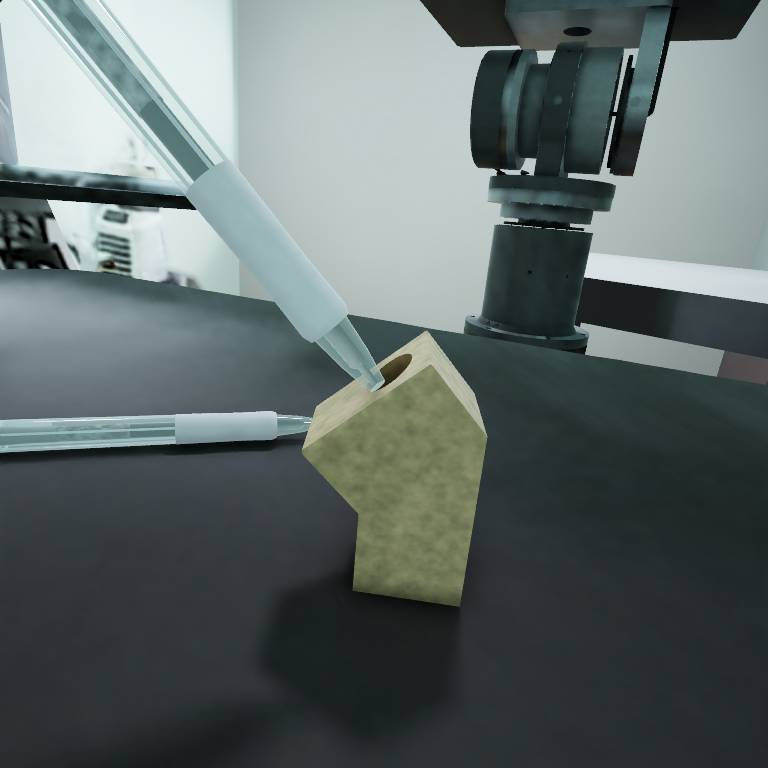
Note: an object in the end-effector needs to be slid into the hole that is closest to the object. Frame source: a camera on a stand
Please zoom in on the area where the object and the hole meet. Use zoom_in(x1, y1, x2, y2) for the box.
zoom_in(280, 230, 560, 510)
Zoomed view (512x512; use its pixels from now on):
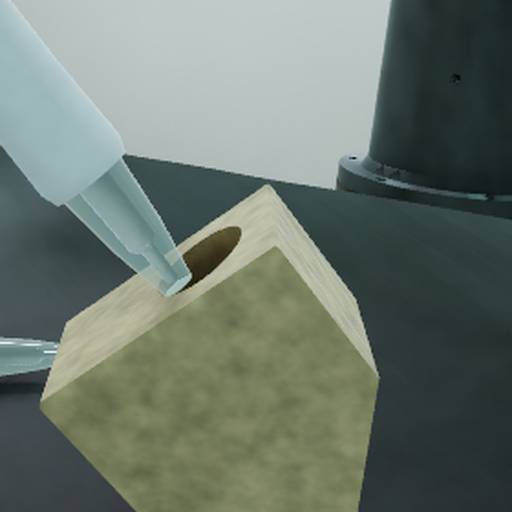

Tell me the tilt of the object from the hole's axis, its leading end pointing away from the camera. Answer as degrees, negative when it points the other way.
-4

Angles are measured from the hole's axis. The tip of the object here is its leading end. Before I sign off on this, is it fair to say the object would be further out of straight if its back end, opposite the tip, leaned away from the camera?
Yes

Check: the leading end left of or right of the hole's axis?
Left

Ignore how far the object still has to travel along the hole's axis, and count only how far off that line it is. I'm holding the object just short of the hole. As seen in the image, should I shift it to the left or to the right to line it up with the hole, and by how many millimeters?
To the right, 4.0 mm

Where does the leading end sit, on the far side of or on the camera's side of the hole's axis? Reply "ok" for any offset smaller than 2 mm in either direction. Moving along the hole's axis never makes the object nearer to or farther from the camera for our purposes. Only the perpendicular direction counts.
Camera's side

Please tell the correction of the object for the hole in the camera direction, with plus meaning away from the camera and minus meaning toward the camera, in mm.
+5.5 mm

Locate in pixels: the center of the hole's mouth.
[199, 260]

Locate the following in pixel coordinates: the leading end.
[178, 285]

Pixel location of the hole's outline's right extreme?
[240, 227]

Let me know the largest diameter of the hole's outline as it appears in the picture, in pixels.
105

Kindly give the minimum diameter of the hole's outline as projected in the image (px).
32

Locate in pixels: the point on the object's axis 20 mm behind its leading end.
[75, 158]

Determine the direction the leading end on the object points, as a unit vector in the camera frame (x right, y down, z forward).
[0.61, 0.75, 0.25]

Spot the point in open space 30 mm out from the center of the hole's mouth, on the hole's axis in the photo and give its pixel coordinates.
[49, 74]

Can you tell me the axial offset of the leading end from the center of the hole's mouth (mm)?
1.0

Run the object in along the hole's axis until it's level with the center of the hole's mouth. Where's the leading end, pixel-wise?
[183, 291]
